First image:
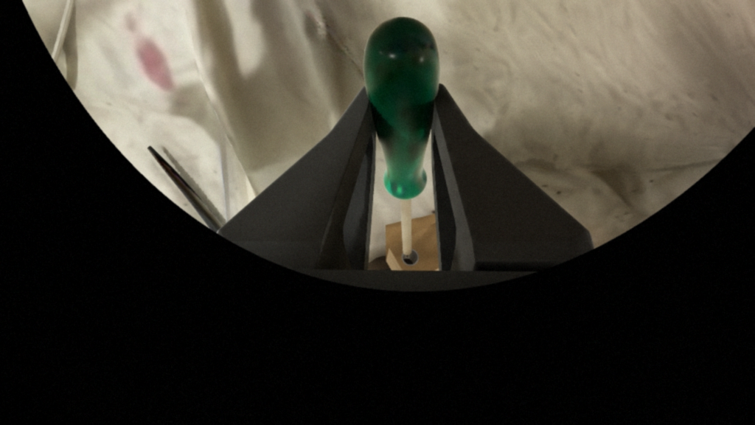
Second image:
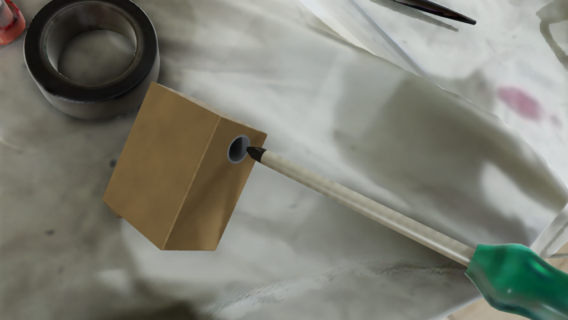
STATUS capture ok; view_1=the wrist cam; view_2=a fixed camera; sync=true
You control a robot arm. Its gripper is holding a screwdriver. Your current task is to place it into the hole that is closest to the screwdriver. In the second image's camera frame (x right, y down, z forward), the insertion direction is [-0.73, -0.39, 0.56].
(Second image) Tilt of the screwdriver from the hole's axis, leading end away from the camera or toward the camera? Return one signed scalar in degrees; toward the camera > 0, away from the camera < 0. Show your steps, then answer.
If it were straight, the screwdriver would be seen about 51° from end-on
It's seen about 62° from end-on
Its rear end leans 62 - 51 = 11° away from the camera, so its leading end points toward the camera
=> 11
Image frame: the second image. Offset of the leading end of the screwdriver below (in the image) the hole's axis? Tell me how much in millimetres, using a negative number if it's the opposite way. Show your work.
Leading end at [247, 148], hole at [238, 149]
Gap along the axis ≈ 2.0 mm
Pushed straight in, it lands at [243, 145]
Its miss has a component of 4.9 px up in the image
Scale that way ≈ 3.15 px/mm
Offset = 4.9 / 3.15 = 1.6 mm
=> -1.6
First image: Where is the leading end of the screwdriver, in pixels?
[407, 255]
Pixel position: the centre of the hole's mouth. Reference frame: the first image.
[410, 257]
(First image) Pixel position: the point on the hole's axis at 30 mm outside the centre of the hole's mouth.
[416, 244]
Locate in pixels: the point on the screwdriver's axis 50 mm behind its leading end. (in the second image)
[392, 220]
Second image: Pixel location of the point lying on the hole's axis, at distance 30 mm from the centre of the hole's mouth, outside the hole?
[311, 189]
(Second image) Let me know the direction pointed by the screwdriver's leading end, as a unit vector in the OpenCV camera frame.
[-0.82, -0.40, 0.40]
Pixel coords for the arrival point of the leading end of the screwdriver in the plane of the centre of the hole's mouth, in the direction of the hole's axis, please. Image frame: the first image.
[407, 256]
